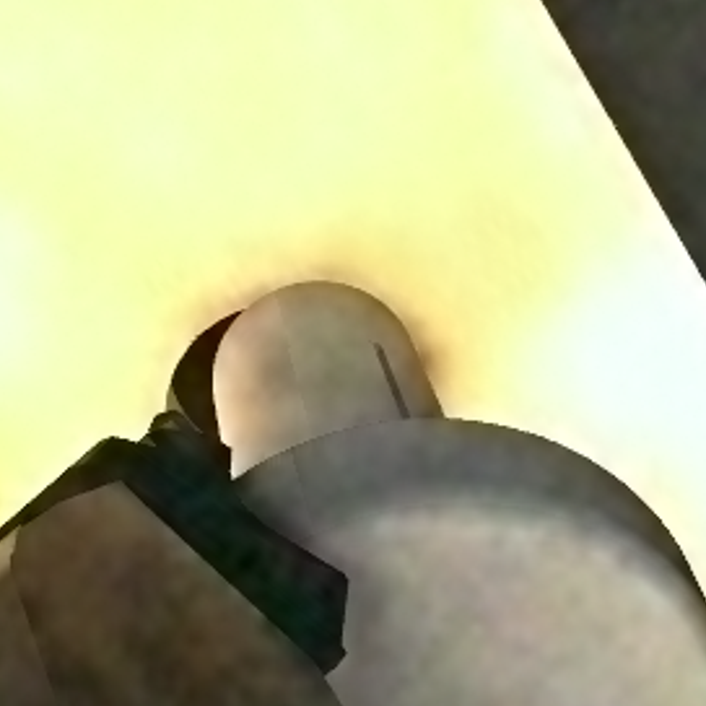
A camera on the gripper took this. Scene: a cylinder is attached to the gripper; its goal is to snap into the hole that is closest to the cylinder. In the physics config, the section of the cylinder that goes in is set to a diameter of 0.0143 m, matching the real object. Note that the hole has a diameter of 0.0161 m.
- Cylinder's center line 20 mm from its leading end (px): (352, 500)

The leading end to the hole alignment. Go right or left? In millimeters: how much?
2.5 mm left

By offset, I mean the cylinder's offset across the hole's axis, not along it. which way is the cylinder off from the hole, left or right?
right

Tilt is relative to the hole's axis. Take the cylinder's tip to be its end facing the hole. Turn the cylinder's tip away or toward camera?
away
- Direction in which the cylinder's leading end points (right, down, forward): [-0.18, -0.49, 0.85]
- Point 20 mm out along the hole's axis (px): (293, 533)
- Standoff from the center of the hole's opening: 1.7 mm

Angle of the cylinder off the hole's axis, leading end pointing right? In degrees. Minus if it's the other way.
-3.9

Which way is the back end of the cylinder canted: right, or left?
It's canted right.
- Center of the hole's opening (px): (283, 415)
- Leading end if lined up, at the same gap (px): (283, 424)

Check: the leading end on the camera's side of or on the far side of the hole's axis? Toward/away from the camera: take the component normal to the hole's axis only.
Camera's side
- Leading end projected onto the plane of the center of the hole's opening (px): (314, 368)
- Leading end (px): (315, 376)
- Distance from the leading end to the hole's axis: 4.1 mm
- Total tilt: 4.4 degrees
